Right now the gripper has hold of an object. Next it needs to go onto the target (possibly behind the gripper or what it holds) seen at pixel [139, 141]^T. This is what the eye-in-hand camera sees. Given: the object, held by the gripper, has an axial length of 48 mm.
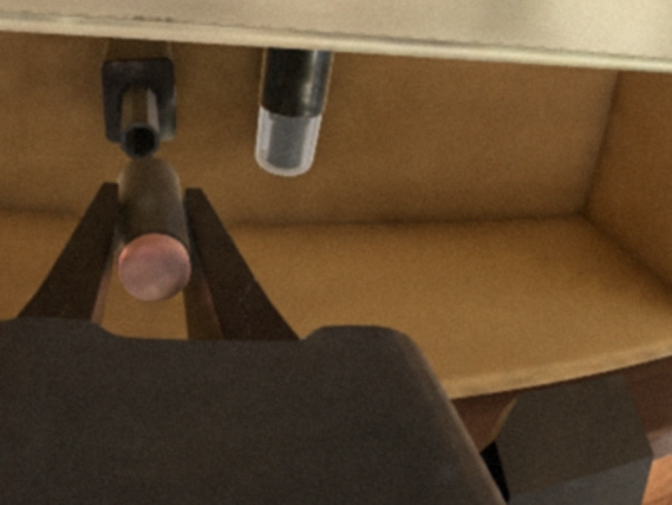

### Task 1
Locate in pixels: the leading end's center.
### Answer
(148, 185)
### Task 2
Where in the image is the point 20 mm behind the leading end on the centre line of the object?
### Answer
(150, 217)
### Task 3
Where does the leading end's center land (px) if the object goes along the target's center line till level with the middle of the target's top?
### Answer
(146, 151)
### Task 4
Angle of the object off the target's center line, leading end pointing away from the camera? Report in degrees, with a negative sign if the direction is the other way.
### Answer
1.4
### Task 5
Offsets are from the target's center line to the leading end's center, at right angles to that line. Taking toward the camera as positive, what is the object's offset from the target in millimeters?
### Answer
-4 mm
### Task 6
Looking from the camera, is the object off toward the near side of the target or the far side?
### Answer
Far side
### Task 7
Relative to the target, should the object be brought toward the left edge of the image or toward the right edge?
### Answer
It should be brought toward the left edge.
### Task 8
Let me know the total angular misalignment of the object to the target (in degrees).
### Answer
1.6
